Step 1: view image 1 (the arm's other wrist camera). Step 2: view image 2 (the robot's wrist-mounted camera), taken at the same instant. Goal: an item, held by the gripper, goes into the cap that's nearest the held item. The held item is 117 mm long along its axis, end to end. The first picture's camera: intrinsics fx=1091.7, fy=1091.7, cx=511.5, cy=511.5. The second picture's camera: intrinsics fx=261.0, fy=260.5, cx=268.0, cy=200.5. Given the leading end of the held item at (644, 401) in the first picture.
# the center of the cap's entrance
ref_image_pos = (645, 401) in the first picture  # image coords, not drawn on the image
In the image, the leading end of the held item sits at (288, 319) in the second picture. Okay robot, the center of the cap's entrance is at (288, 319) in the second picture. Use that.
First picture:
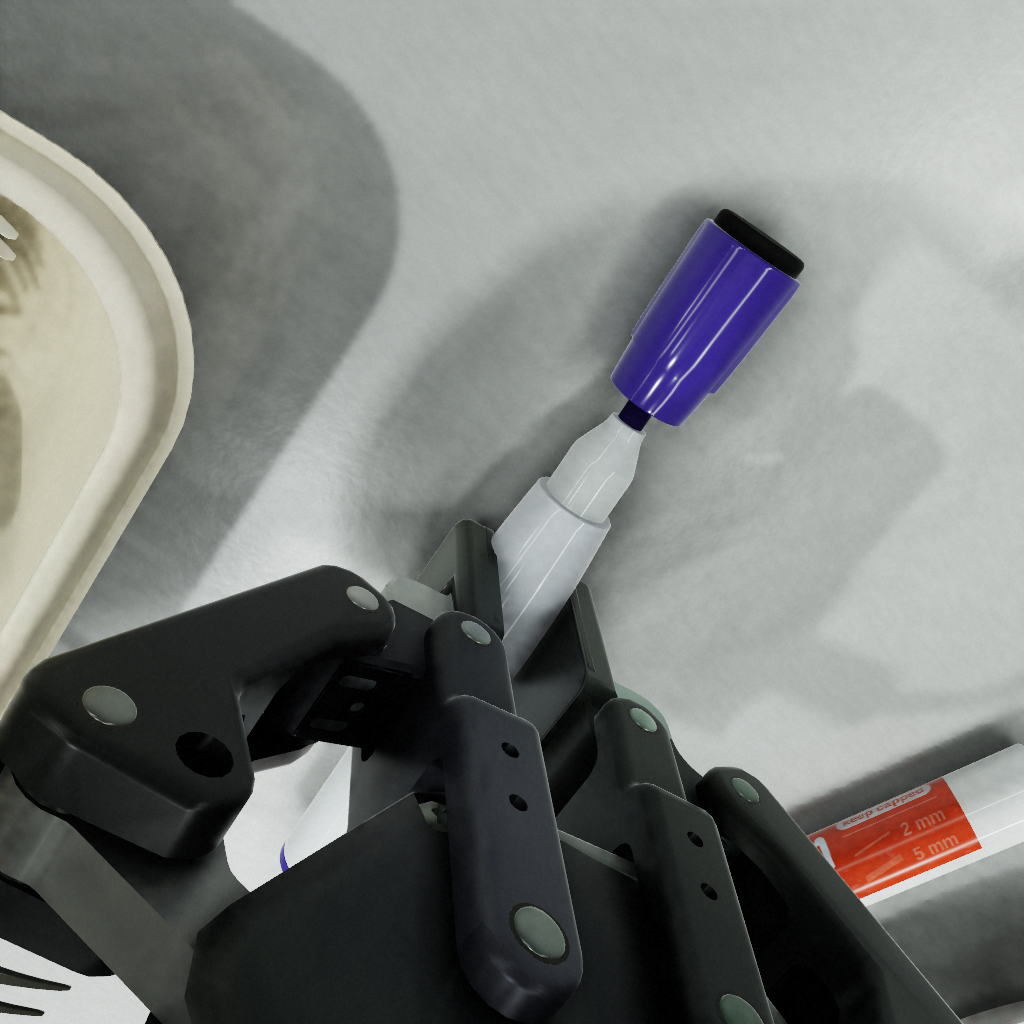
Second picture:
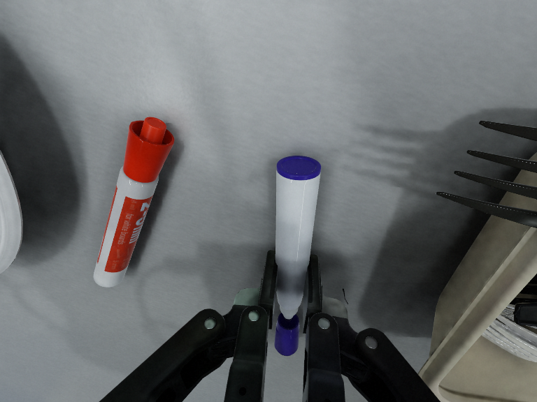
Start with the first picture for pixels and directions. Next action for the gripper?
It's lined up and straight, so push it straight in.
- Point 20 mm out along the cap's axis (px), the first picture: (579, 492)
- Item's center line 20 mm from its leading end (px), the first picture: (579, 495)
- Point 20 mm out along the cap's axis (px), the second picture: (290, 301)
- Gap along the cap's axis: 0.2 mm
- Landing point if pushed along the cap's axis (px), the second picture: (288, 319)
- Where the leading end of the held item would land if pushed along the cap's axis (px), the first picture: (644, 400)

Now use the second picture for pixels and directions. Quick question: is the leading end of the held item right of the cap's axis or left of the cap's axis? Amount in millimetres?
0.2 mm right
